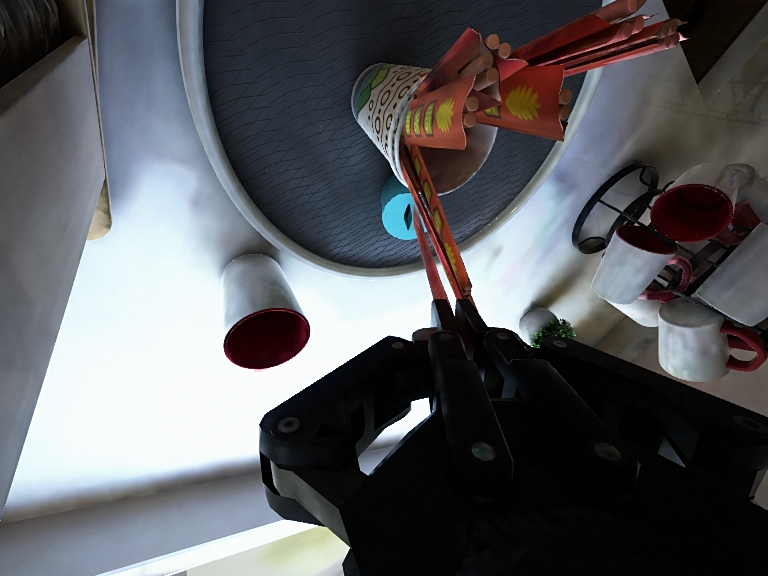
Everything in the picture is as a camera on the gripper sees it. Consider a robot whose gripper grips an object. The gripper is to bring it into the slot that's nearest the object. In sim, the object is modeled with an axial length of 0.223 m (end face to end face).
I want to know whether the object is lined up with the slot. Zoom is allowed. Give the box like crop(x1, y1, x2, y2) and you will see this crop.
crop(360, 180, 470, 290)
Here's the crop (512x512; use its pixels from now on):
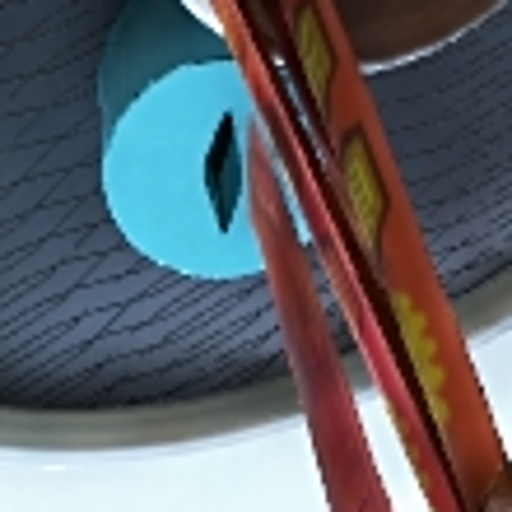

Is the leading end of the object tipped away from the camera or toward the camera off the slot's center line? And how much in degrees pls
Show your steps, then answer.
Leading end at (248, 166)
50 mm back along its center line: (271, 241)
If it were straight, that would be at (267, 278)
The difference has a component of 33.9 px toward the camera
At about 4.5 px/mm, that's 33.9 / 4.5 = 7.5 mm
Its tail end leans asin(7.5 / 50) = 9° that way, so its leading end points away from the camera
=> away, 9°

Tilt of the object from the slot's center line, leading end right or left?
left

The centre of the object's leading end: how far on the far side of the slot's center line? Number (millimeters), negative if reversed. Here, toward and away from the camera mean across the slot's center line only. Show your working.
Leading end at (248, 166), slot at (222, 173)
Gap along the axis ≈ 4.6 mm
Pushed straight in, it lands at (246, 157)
Its miss has a component of 12.0 px toward the camera
Scale that way ≈ 4.07 px/mm
Offset = 12.0 / 4.07 = 2.9 mm
=> -2.9
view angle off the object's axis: 18°
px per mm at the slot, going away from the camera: 4.0
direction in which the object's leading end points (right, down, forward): [-0.01, -0.48, 0.88]
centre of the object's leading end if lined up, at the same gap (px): (224, 183)
